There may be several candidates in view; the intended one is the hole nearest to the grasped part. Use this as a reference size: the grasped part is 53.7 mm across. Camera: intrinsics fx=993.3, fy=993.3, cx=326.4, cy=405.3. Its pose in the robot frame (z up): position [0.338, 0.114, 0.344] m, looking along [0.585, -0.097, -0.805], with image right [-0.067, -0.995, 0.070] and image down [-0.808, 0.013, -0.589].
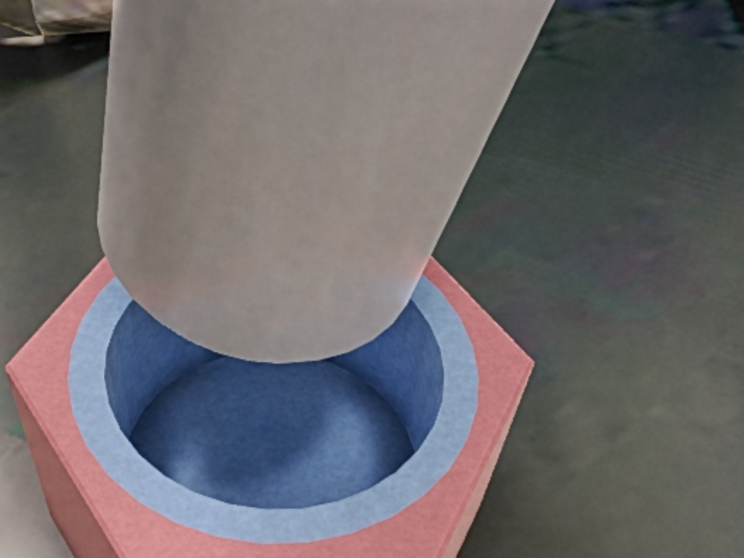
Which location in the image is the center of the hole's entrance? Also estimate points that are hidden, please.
(276, 362)
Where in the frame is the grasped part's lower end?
(259, 242)
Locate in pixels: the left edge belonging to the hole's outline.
(105, 356)
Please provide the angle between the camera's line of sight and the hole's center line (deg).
39°
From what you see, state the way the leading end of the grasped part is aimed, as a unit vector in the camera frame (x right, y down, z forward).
[-0.24, 0.54, 0.81]
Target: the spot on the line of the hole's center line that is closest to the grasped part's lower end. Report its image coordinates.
(278, 329)
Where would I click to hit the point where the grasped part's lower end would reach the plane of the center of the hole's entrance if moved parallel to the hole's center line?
(258, 277)
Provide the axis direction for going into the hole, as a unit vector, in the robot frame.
[0.00, 0.00, -1.00]
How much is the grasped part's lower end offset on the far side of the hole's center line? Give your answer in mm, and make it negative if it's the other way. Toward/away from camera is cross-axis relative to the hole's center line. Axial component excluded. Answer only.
19.1
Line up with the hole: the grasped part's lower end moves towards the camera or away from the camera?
towards
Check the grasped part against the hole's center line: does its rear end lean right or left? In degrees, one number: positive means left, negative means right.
-10
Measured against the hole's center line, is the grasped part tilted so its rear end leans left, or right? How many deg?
right, 10°
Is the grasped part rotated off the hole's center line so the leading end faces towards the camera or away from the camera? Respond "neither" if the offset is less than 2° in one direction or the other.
away
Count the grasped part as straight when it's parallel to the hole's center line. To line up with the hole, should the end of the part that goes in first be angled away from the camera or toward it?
toward
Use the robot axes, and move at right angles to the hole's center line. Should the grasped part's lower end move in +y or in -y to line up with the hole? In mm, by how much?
-y, 2.4 mm
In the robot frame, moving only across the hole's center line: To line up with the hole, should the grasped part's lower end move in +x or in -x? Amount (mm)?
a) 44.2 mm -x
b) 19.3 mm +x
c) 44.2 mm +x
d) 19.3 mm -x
d
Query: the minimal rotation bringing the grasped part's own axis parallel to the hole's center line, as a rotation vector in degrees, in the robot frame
[-10, 3, 0]
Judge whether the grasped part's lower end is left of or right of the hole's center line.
left
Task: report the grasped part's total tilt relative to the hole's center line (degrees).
10°
